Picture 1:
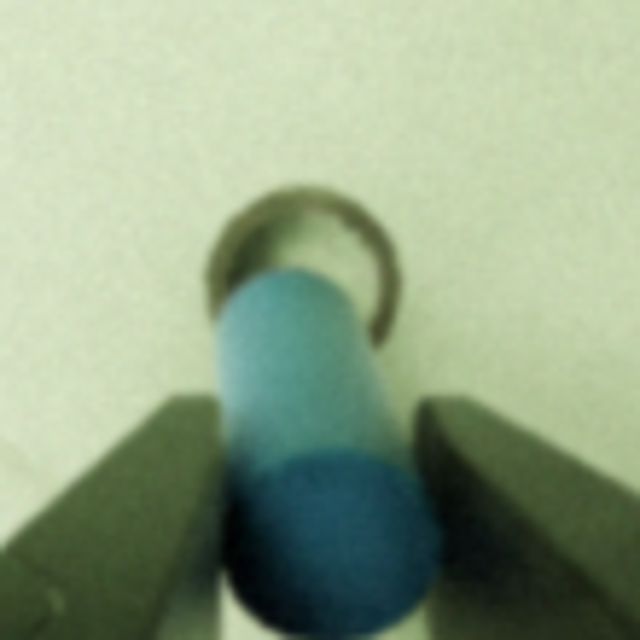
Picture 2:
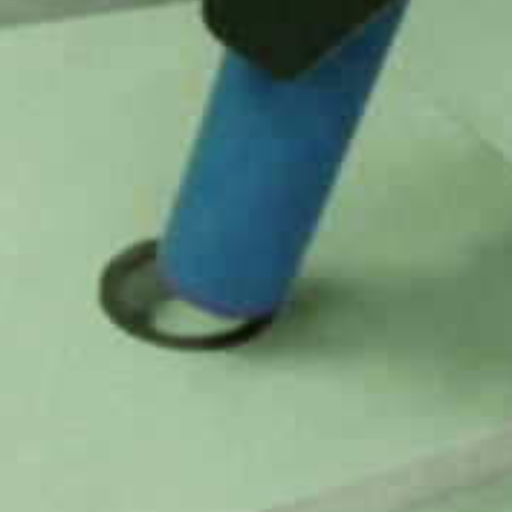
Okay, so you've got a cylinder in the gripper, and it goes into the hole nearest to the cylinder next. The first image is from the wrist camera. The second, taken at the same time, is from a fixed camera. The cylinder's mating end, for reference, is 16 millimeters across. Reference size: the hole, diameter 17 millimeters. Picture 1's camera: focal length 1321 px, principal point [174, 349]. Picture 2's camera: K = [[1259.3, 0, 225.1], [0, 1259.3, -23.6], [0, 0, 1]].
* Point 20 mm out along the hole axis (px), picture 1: [312, 296]
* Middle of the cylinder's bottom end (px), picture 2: [223, 270]
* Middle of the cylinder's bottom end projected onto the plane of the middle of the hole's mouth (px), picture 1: [286, 334]
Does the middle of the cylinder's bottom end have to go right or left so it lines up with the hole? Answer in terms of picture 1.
Right
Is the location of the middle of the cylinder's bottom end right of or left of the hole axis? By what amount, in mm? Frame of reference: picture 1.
Left, 1.7 mm
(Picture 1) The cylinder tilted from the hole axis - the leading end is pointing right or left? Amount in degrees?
Left, 1°
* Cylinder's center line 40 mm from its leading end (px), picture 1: [320, 495]
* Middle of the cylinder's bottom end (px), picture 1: [288, 338]
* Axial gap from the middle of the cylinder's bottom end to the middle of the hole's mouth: 6.1 mm
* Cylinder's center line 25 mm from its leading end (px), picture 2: [286, 98]
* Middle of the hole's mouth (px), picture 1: [302, 288]
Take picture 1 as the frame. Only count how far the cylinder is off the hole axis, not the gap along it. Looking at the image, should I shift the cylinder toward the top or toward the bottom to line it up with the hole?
Shift it toward the top of the image.
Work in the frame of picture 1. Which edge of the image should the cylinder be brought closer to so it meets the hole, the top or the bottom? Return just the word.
top
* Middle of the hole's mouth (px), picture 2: [191, 289]
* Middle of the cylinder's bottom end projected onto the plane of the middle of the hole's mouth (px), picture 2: [220, 313]
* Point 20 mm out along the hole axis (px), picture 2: [199, 146]
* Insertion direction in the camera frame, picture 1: [0.05, -0.08, 1.00]
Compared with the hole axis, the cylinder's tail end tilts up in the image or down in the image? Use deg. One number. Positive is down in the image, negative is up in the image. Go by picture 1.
+14
